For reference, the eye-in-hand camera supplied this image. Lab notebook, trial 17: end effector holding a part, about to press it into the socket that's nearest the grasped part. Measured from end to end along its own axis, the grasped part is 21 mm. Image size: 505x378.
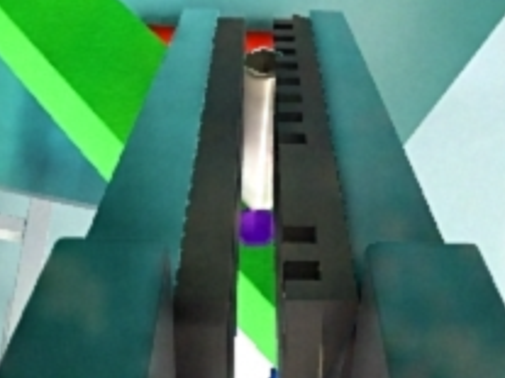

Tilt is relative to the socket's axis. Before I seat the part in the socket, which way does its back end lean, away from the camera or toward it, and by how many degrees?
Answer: Away from the camera, by 3 degrees.
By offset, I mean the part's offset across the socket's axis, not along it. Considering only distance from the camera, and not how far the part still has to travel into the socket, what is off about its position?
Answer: It is too close to the camera
